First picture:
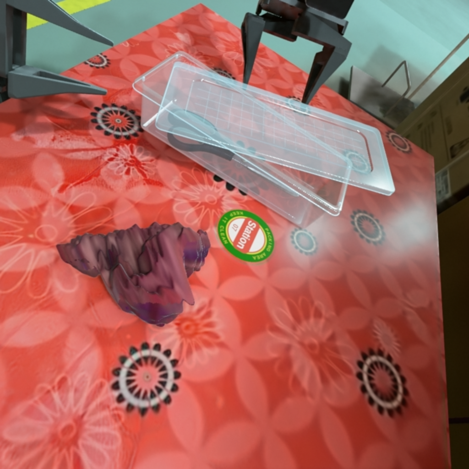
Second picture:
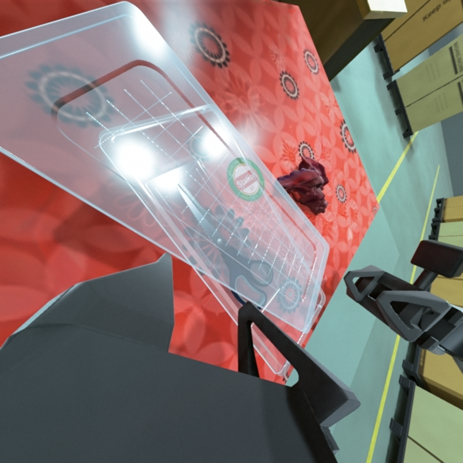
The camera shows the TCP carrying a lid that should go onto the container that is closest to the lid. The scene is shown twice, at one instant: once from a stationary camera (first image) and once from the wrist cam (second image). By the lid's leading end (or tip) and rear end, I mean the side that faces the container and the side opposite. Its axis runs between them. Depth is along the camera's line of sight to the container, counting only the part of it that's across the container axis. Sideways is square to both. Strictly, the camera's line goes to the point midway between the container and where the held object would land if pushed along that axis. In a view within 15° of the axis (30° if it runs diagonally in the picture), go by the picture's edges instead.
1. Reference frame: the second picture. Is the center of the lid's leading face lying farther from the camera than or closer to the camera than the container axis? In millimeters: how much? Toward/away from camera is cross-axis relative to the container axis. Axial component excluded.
14.3 mm closer
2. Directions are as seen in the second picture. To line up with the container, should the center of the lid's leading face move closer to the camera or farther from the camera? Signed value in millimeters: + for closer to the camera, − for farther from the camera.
-14.3
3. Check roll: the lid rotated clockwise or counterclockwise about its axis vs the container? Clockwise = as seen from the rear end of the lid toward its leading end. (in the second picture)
Counterclockwise
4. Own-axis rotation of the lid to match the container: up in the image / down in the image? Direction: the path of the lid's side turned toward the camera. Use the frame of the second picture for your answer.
Up
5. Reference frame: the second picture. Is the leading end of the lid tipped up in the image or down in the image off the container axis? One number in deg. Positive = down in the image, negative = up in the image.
-2
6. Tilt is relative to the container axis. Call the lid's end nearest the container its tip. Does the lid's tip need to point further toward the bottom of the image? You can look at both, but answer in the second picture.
Yes
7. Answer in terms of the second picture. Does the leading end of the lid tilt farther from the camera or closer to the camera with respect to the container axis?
Closer
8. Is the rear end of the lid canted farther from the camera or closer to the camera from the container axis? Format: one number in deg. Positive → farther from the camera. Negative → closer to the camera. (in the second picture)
5
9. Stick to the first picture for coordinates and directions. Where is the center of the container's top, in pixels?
[255, 126]
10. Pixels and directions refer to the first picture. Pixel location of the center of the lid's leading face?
[283, 130]
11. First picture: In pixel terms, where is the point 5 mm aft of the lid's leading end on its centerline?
[284, 127]
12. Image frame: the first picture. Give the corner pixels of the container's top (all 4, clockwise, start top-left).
[130, 81], [180, 48], [353, 161], [340, 214]
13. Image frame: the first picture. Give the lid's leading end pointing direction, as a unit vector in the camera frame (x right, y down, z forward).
[-0.29, 0.49, 0.82]
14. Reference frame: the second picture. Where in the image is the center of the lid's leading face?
[240, 215]
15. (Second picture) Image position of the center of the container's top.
[249, 243]
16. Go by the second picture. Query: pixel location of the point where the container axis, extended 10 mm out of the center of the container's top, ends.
[255, 243]
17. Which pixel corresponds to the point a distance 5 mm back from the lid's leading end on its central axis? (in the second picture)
[243, 214]
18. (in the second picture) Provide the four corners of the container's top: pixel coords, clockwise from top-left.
[90, 131], [215, 101], [327, 298], [282, 381]
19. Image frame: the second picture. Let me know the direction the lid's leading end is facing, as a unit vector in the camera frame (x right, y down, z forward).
[-0.53, 0.08, 0.84]
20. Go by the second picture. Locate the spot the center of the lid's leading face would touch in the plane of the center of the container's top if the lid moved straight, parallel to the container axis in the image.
[232, 218]
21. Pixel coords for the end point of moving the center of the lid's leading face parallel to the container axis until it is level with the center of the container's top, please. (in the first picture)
[277, 139]
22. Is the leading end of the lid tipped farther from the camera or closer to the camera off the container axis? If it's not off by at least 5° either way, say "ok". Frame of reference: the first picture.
ok
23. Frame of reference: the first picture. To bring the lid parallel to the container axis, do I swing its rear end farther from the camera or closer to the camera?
Farther
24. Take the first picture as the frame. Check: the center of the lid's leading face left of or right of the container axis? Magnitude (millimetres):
32.1 mm right
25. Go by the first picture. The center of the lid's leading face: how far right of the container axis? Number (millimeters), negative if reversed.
32.1
